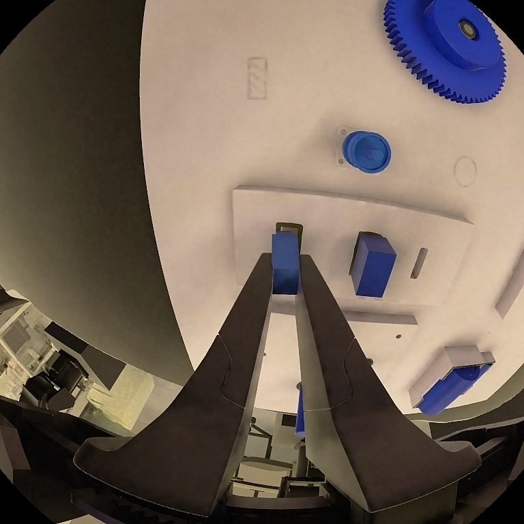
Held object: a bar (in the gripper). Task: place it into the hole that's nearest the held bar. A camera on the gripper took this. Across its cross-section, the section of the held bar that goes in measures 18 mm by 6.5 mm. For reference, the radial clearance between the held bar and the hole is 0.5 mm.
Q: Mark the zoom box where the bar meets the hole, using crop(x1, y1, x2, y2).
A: crop(230, 200, 340, 310)
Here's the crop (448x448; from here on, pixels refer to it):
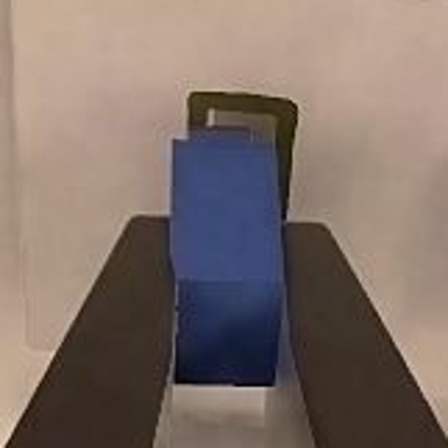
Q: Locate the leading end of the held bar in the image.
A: (216, 207)
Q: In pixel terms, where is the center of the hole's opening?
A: (236, 194)
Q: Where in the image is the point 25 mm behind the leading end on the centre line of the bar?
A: (225, 325)
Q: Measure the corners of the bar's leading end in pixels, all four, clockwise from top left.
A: (187, 125), (249, 125), (243, 284), (185, 284)
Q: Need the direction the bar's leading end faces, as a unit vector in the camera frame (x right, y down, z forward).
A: [0.05, -0.42, 0.90]
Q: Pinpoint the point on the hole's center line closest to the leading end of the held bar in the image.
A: (233, 213)
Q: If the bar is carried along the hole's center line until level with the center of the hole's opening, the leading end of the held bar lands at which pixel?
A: (220, 189)
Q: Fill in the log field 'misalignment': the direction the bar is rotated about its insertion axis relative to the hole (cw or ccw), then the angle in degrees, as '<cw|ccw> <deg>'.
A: ccw 2.5
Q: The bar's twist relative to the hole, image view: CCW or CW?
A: CCW
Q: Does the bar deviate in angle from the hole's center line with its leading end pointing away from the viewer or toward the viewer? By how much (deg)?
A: away, 7.0°
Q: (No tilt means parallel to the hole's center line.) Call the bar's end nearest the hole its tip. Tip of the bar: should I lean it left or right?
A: Right.
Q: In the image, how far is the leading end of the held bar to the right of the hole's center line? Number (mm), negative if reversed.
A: -2
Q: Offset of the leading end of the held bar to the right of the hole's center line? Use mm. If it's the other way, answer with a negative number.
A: -2
